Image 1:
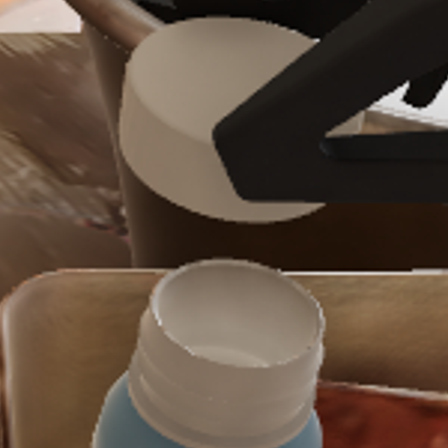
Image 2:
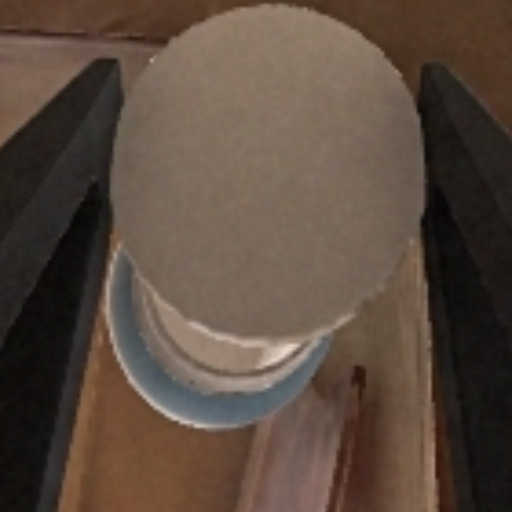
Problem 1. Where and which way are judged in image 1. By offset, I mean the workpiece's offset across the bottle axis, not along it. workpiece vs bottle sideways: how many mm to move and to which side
6.3 mm, right
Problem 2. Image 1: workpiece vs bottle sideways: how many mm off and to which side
6.3 mm, left
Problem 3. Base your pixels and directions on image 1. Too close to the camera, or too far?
Too close.
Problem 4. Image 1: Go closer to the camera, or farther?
Farther.
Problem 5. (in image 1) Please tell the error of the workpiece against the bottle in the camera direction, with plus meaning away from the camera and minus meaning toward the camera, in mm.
-2.2 mm
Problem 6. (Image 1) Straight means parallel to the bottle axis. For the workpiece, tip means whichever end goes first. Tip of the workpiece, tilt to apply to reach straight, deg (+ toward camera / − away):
7.1°
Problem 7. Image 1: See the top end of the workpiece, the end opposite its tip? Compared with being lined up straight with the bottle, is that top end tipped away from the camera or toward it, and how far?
Toward the camera, 7.1 degrees.
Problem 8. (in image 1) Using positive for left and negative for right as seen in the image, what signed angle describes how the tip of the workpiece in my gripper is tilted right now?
1.9°
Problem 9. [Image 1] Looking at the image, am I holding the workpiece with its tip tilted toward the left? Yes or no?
Yes
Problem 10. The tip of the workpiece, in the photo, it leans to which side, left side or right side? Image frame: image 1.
left
